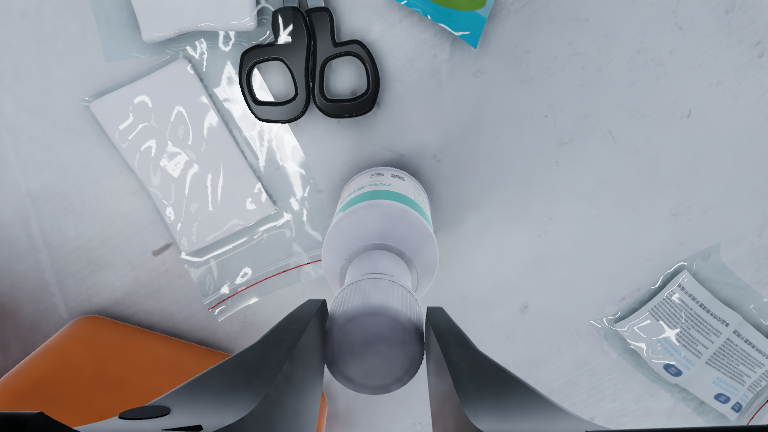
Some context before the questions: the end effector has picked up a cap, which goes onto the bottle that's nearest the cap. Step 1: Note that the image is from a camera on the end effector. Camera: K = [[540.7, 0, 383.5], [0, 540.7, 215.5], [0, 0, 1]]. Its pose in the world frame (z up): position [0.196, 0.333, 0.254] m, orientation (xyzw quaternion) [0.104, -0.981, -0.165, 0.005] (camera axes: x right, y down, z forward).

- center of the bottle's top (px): (376, 305)
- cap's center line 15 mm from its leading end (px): (373, 342)
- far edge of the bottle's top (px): (374, 336)
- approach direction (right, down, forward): [0.02, -0.32, 0.95]
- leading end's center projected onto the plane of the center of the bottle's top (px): (377, 297)
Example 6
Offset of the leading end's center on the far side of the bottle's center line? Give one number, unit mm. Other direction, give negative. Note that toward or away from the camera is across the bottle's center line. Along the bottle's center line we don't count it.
-3
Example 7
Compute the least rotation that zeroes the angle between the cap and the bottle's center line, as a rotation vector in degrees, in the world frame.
[-4, -1, 0]
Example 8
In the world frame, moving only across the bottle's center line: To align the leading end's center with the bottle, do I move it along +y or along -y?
+y
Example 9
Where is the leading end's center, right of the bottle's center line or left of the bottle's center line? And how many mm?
0 mm
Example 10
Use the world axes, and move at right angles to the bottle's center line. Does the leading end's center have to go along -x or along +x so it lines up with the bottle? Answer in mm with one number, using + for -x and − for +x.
0
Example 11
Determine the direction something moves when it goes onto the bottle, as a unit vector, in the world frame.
[0.00, 0.00, -1.00]
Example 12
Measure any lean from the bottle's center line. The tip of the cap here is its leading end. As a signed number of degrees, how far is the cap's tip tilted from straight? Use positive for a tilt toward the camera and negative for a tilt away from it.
-3.9°
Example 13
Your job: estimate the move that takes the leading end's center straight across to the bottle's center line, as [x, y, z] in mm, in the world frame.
[-0.2, 2.6, 0.0]
